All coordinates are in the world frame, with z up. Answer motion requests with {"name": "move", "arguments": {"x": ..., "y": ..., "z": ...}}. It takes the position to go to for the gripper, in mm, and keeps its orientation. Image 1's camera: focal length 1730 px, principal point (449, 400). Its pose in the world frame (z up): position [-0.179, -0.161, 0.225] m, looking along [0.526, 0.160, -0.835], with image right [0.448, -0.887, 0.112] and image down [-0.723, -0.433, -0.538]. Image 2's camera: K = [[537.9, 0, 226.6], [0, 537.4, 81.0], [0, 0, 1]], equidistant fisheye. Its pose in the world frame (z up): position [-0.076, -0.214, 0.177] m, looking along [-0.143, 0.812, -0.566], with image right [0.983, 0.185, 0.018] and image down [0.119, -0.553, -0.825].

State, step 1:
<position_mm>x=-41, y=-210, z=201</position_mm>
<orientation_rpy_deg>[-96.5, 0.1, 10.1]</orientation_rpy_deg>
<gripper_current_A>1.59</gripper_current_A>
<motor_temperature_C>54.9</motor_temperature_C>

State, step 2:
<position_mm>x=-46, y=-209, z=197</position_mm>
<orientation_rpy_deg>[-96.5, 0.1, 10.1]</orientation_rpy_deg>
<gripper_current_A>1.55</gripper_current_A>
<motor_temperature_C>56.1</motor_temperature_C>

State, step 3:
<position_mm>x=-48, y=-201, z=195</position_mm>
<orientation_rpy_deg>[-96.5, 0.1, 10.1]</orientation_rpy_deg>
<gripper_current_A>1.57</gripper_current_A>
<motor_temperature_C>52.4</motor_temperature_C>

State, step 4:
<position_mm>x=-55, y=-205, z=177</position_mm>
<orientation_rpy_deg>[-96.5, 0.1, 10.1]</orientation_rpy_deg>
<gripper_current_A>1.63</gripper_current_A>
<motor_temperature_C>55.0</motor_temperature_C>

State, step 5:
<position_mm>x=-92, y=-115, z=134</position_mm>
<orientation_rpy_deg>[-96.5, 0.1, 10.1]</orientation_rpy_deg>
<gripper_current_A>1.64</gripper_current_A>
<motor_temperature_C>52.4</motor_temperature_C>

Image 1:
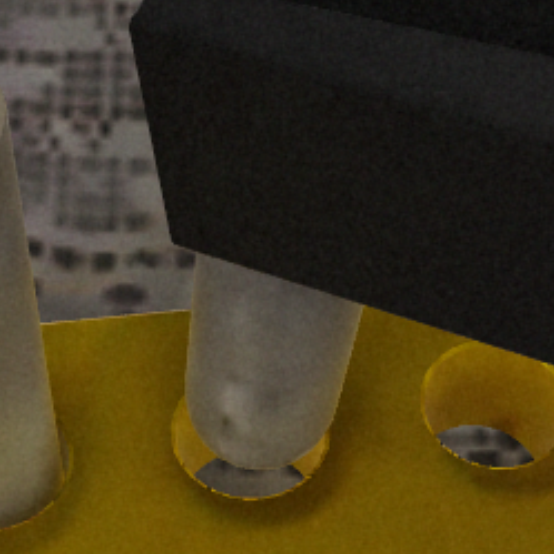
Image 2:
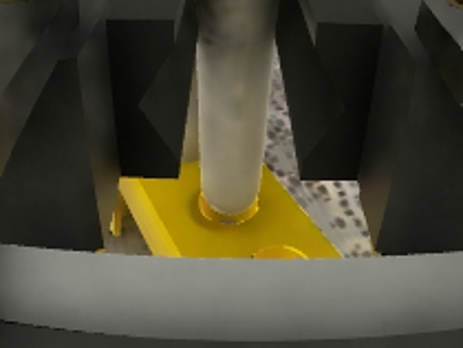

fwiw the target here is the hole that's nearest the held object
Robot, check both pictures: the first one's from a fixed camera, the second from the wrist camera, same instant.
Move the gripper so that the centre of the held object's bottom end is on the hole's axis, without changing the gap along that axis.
{"name": "move", "arguments": {"x": -92, "y": -115, "z": 134}}
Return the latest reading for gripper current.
1.64 A
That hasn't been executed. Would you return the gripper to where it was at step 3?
{"name": "move", "arguments": {"x": -48, "y": -201, "z": 195}}
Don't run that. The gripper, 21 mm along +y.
{"name": "move", "arguments": {"x": -92, "y": -94, "z": 134}}
